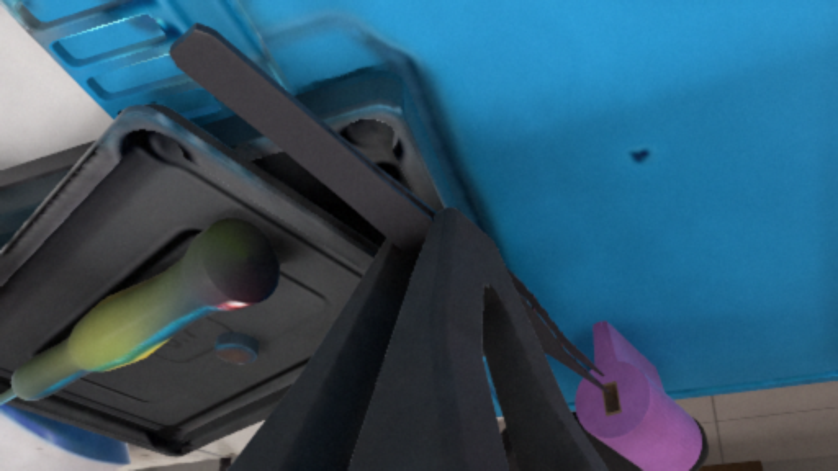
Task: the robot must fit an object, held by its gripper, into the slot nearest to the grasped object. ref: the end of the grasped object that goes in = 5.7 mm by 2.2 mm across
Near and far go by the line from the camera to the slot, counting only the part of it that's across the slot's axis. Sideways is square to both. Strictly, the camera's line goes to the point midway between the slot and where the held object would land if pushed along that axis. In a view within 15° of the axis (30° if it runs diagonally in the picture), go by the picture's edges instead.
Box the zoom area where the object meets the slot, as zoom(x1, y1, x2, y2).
zoom(510, 280, 680, 450)
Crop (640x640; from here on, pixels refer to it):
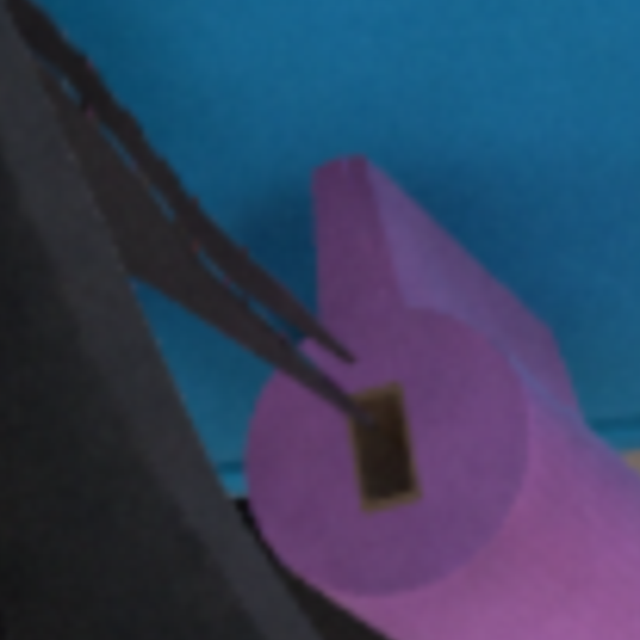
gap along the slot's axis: 2.5 mm
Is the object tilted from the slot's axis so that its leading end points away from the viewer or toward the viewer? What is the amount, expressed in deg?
1 degree away
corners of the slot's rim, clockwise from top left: [349, 404], [398, 391], [415, 491], [365, 503]
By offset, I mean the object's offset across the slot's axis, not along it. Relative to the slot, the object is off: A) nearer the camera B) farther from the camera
B
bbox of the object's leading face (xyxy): [346, 355, 379, 432]
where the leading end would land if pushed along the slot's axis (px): [380, 407]
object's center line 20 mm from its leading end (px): [217, 278]
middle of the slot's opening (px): [381, 447]
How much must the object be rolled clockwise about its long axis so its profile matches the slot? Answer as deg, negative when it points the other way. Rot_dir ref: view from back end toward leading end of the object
7
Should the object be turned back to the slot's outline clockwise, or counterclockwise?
clockwise
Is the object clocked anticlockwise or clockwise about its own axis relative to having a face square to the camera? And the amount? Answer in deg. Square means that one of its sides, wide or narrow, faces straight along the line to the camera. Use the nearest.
32 degrees clockwise
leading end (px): [363, 393]
